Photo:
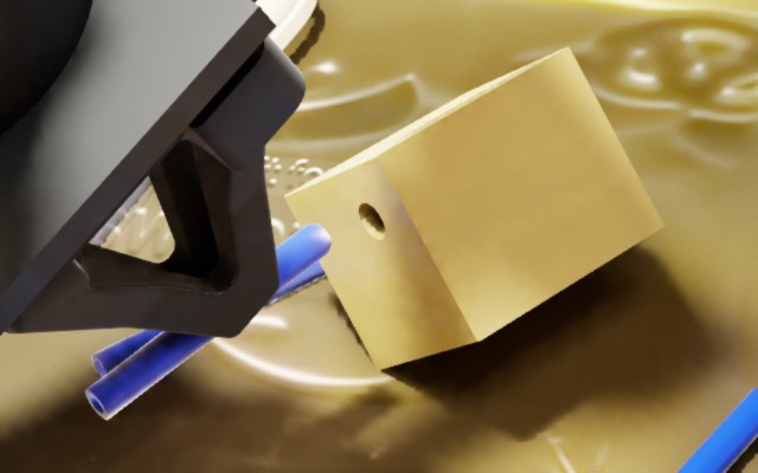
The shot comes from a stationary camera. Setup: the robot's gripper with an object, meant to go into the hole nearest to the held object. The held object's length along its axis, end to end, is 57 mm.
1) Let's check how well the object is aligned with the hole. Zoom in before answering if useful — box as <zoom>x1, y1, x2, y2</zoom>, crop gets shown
<zoom>270, 150, 440, 320</zoom>
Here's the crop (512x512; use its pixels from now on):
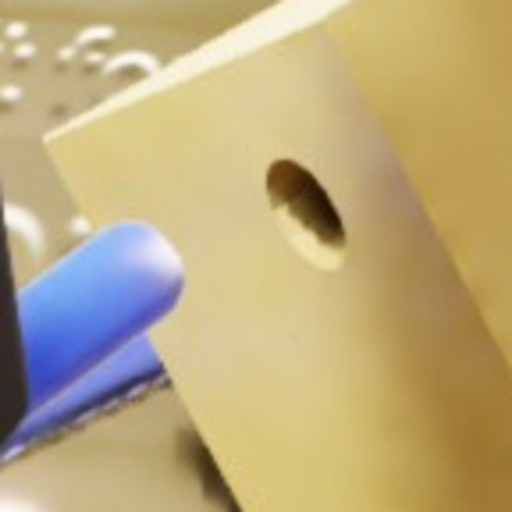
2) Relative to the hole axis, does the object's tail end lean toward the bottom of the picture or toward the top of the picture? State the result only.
down
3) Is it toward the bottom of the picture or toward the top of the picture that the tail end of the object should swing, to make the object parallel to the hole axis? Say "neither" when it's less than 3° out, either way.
up
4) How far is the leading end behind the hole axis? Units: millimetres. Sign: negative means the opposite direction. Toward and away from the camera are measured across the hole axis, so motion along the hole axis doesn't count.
-1.3
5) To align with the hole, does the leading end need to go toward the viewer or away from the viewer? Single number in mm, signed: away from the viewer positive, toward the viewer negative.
1.3
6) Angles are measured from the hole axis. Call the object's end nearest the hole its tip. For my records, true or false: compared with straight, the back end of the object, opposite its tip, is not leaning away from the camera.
False
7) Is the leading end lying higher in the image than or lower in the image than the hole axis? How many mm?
higher, 2.6 mm
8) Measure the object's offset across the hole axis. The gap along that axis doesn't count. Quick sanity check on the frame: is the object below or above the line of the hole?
Above
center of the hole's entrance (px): (306, 214)
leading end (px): (163, 251)
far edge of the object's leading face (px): (147, 259)
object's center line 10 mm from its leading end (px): (46, 339)
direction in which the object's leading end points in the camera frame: [0.74, -0.57, 0.36]
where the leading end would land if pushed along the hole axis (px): (294, 175)
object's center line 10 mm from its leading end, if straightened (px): (42, 321)
